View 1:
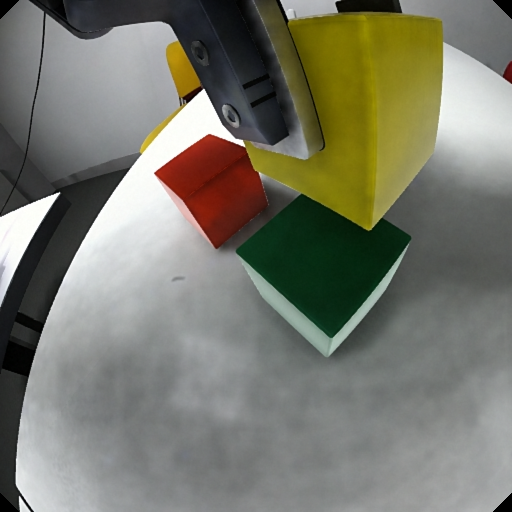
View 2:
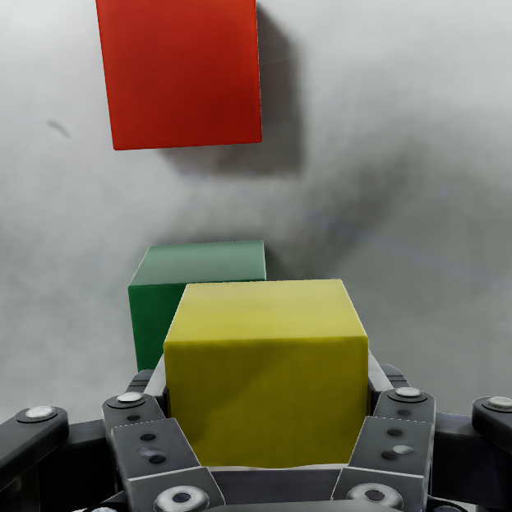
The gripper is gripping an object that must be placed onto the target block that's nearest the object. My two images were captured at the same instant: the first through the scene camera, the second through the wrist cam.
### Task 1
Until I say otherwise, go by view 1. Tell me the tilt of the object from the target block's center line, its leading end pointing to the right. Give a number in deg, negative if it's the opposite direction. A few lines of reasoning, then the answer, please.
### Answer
Leading end at (347, 157)
30 mm back along its center line: (338, 76)
If it were straight, that would be at (344, 76)
The difference has a component of 6.2 px to the left
At about 3.45 px/mm, that's 6.2 / 3.45 = 1.8 mm
Its back end leans asin(1.8 / 30) = 3° that way, so its leading end points to the right
Final answer: 3
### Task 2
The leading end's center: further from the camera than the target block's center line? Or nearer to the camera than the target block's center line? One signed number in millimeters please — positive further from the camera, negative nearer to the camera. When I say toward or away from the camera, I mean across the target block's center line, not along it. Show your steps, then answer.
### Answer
View 1: leading end at (347, 157), target block at (324, 242)
View 2: leading end at (266, 352), target block at (201, 346)
Let g be the gap along the axis, d the offset away from view 1's camera, and s the offset to the right in view 1
s ≈ 7.9 mm
In view 1 it looks 30.2 mm out along the axis: 0.56 g + 0.82 d - 0.07 s = 30.2
In view 2 it looks -1.1 mm out along the axis: 0.45 g - 0.67 d + 0.59 s = -1.1
Solving: g = 21.3 mm, d = 22.9 mm
Final answer: 22.9
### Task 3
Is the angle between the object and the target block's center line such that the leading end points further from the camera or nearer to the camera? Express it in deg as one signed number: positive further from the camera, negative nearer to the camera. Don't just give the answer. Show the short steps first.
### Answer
Leading end at (347, 157)
30 mm back along its center line: (338, 76)
If it were straight, that would be at (344, 76)
The difference has a component of 0.9 px further from the camera
At about 0.96 px/mm, that's 0.9 / 0.96 = 0.9 mm
Its back end leans asin(0.9 / 30) = 2° that way, so its leading end points nearer to the camera
Final answer: -2
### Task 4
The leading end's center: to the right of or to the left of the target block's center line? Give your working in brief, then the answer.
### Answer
Leading end at (347, 157), target block at (324, 242)
Gap along the axis ≈ 21.1 mm
Pushed straight on, it lands at (346, 198)
Its miss has a component of 20.0 px to the right
Scale that way ≈ 2.53 px/mm
Offset = 20.0 / 2.53 = 7.9 mm
Final answer: right
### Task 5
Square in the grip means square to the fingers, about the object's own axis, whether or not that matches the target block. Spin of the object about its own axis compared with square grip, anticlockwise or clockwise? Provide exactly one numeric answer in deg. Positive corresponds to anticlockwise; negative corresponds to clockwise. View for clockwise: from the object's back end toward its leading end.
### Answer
0
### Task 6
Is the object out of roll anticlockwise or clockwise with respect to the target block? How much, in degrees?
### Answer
1° clockwise
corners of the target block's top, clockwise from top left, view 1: (233, 250), (316, 179), (413, 236), (331, 339)
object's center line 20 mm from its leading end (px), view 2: (266, 380)
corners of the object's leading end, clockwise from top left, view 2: (186, 282), (341, 278), (341, 419), (195, 422)
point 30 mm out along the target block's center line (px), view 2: (194, 389)
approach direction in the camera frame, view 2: [0.00, -0.30, 0.95]
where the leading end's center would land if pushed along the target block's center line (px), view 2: (264, 325)
